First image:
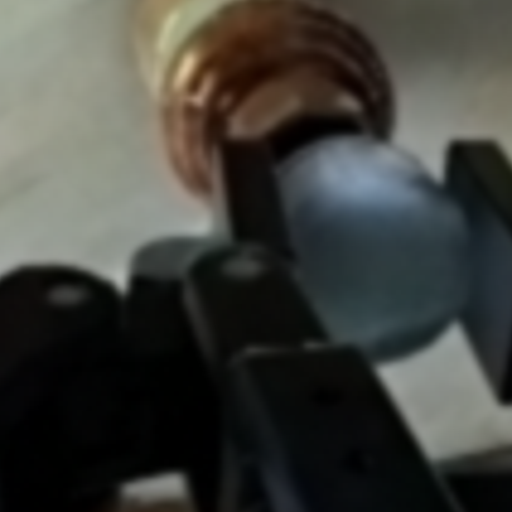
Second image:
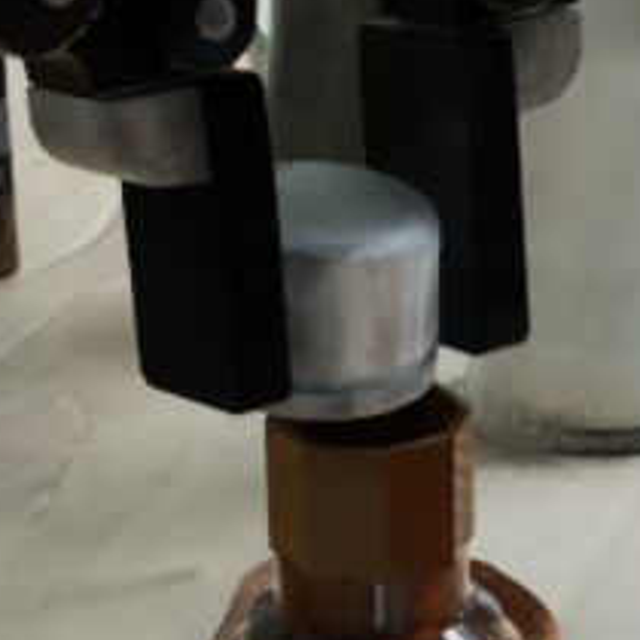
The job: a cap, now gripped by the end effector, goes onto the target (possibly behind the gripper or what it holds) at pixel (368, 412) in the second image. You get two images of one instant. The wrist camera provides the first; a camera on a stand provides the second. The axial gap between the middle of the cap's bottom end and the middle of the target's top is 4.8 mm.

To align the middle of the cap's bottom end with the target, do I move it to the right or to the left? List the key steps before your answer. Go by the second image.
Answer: Leading end at [310, 363], target at [368, 412]
Gap along the axis ≈ 4.8 mm
Pushed straight on, it lands at [311, 401]
Its miss has a component of 57.2 px to the left
Scale that way ≈ 8.59 px/mm
Offset = 57.2 / 8.59 = 6.7 mm
Answer: Right

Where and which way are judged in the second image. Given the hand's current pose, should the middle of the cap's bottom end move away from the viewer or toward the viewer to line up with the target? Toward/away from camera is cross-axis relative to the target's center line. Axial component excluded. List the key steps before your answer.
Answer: The second image: leading end at [310, 363], target at [368, 412]
The first image: leading end at [348, 234], target at [322, 181]
Let g be the gap along the axis, d the offset away from the second image's camera, and s the offset to the right in the second image
s ≈ -6.7 mm
In the second image it looks 5.8 mm out along the axis: 0.92 g + 0.4 d = 5.8
In the first image it looks -1.1 mm across the axis (right is positive): -0.94 d - 0.35 s = -1.1
Solving: g = 4.7 mm, d = 3.7 mm
Answer: Toward

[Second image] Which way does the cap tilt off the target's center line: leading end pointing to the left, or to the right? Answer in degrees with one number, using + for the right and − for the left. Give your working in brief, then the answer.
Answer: Leading end at [310, 363]
20 mm back along its center line: [320, 205]
If it were straight, that would be at [305, 200]
The difference has a component of 15.2 px to the right
At about 8.8 px/mm, that's 15.2 / 8.8 = 1.7 mm
Its back end leans asin(1.7 / 20) = 5° that way, so its leading end points to the left
Answer: -5

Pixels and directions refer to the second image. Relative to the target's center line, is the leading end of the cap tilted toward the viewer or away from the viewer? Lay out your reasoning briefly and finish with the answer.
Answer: If it were straight, the cap would be seen about 68° from end-on
It's seen about 64° from end-on
Its back end leans 68 - 64 = 4° toward the viewer, so its leading end points away from the viewer
Answer: Away

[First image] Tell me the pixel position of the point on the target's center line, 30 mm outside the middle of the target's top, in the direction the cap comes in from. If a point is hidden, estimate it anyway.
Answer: [367, 249]

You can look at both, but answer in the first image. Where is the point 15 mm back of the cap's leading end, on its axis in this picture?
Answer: [368, 260]

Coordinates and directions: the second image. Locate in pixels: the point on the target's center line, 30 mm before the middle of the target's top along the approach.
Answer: [363, 166]

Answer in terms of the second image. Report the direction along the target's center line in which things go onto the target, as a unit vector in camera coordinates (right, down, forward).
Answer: [0.03, 0.91, 0.41]

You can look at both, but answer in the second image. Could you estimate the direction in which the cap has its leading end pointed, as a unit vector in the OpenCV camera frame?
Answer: [-0.06, 0.88, 0.47]

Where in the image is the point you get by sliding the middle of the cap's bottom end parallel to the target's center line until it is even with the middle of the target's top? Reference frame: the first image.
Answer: [342, 224]

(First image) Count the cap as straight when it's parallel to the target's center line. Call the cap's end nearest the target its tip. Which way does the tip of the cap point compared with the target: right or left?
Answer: Right

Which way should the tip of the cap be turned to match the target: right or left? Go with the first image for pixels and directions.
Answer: Left
